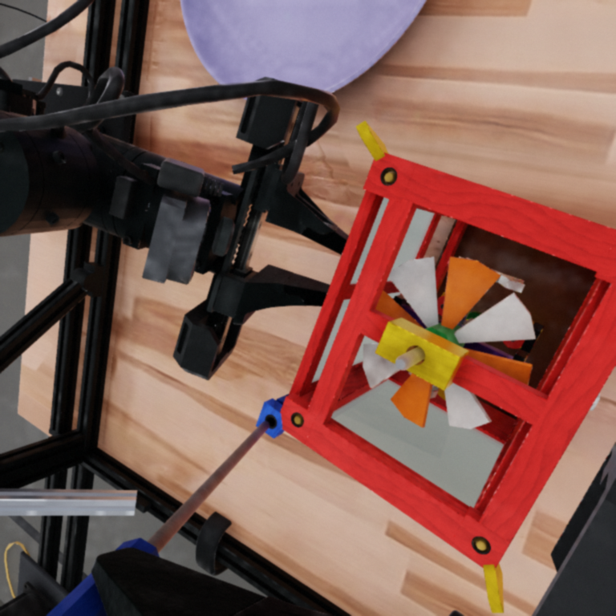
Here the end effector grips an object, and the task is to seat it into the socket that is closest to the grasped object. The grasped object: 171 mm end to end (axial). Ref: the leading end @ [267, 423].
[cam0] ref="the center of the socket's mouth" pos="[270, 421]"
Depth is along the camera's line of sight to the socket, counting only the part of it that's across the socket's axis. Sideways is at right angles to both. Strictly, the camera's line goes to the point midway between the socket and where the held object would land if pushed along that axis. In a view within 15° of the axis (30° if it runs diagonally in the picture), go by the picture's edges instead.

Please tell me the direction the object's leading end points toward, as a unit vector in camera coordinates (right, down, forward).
[0.17, -0.03, 0.99]
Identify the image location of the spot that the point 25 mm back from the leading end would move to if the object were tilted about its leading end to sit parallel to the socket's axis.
[237, 438]
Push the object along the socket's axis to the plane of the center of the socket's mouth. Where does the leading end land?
[271, 421]
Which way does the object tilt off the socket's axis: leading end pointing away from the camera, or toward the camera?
away
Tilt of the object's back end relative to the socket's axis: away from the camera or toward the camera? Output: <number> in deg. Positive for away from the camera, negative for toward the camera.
-20
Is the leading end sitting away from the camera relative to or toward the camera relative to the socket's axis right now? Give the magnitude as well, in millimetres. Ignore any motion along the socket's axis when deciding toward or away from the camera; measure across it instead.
0.2 mm toward
